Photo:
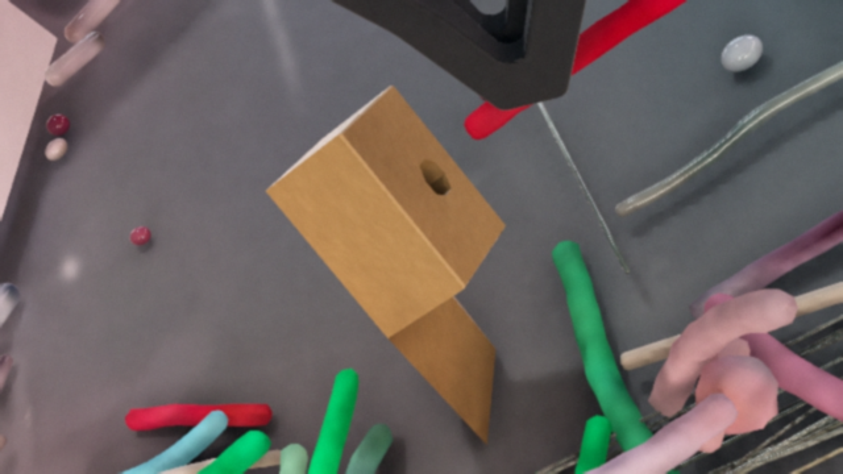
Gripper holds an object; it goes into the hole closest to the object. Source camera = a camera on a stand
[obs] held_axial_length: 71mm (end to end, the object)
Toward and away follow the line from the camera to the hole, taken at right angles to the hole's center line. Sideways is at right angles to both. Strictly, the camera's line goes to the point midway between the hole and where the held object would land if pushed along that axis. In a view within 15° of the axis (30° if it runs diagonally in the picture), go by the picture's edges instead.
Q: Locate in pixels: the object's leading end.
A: [469, 131]

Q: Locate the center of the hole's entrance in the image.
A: [435, 177]

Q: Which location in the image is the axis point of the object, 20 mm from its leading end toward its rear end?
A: [544, 81]

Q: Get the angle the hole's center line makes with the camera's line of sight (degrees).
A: 62

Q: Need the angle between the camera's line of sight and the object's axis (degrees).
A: 65

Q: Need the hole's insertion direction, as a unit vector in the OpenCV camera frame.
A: [-0.71, 0.49, 0.51]

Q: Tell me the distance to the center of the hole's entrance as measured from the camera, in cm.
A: 29.5 cm

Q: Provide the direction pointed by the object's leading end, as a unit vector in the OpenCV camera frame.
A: [-0.74, 0.47, 0.48]

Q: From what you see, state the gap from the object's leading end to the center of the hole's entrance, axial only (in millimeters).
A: 14.4

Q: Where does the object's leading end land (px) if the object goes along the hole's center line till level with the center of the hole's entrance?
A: [420, 167]

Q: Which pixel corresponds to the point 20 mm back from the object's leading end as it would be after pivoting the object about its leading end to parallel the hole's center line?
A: [541, 78]

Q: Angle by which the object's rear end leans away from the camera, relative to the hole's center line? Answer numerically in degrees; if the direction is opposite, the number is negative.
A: 1

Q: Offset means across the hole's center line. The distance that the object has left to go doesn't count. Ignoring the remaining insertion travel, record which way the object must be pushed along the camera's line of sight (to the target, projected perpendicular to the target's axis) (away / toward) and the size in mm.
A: Away, 2.8 mm

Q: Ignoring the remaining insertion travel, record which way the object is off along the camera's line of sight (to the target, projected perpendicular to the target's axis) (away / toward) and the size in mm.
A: Toward, 2.8 mm

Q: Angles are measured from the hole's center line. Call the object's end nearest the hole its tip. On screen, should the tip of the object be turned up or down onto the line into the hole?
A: down

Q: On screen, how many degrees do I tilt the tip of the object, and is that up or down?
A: 2°, down

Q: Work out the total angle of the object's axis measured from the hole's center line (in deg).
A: 2
